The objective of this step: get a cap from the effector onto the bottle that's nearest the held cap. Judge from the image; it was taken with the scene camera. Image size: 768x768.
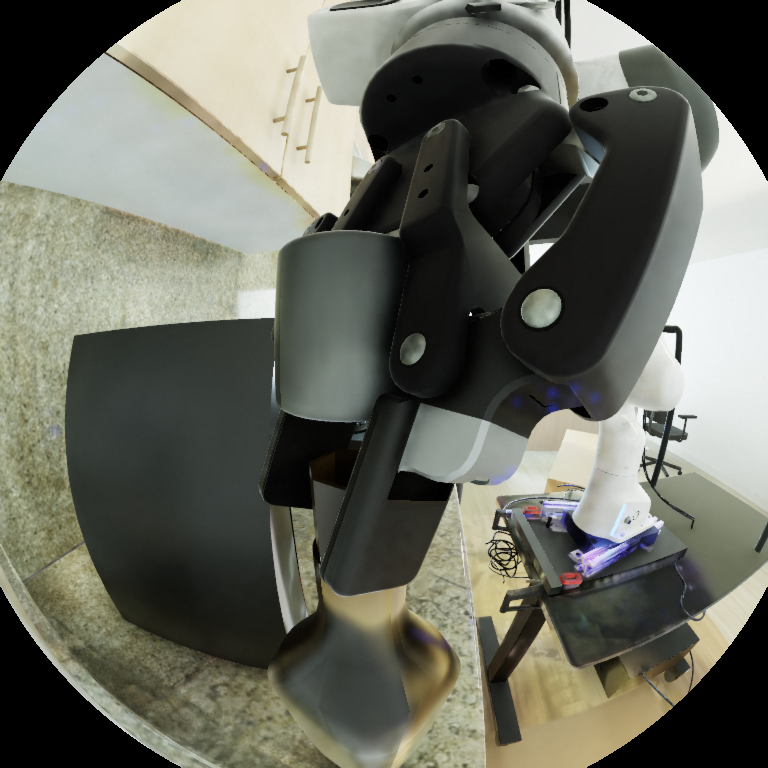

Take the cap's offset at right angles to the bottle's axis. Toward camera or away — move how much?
3.6 mm away from the camera.
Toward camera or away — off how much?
3.6 mm toward the camera.
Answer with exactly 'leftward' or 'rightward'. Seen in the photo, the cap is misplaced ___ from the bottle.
leftward
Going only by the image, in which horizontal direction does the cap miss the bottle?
Leftward
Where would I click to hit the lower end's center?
[347, 404]
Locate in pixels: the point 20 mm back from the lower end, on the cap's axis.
[349, 311]
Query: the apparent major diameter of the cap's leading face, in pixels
142
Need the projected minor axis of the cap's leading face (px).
33
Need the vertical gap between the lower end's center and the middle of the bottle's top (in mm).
16.4
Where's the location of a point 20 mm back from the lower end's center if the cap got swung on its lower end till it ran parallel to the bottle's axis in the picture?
[348, 311]
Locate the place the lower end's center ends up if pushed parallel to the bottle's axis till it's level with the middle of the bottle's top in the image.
[348, 472]
